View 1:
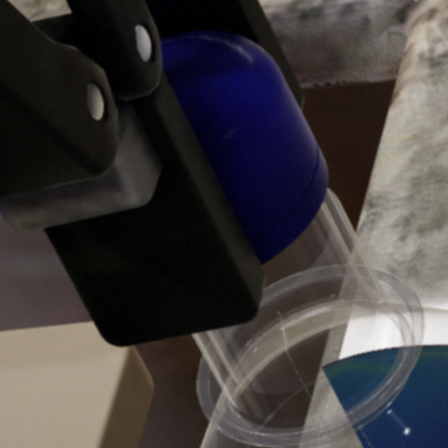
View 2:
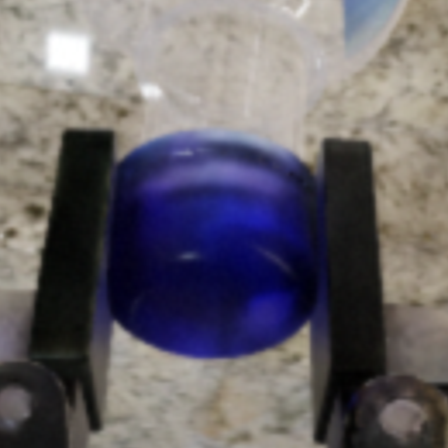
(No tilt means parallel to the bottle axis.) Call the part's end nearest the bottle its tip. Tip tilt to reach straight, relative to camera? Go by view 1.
3° away from the camera.

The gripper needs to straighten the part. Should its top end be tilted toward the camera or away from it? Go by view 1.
toward

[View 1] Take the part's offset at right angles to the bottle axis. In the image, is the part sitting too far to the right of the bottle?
No

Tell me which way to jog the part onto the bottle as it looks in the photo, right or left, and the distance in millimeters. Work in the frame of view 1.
Right, 2 millimeters

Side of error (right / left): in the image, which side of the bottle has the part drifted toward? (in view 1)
Left
